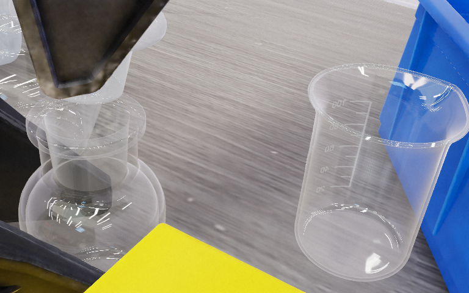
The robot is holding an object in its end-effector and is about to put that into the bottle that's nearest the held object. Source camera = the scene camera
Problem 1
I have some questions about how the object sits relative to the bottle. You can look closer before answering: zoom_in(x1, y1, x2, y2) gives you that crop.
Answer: zoom_in(0, 0, 170, 170)
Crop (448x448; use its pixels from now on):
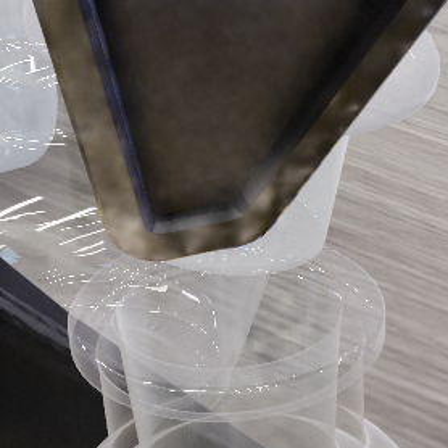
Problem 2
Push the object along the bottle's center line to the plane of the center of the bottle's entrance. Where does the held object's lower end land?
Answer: (227,304)
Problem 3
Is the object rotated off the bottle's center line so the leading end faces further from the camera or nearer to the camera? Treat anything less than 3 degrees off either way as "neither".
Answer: neither
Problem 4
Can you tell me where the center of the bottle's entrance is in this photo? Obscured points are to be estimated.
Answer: (228,303)
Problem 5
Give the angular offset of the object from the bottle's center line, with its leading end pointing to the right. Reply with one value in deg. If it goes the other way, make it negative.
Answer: -9
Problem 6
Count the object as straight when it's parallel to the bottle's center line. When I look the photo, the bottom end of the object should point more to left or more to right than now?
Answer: right
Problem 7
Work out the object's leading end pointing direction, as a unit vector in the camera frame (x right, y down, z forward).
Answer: [-0.22, 0.83, 0.51]
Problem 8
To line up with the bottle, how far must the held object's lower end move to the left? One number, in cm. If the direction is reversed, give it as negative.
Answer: -0.01
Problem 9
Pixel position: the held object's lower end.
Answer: (221,223)
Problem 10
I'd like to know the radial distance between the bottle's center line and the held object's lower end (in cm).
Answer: 0.02
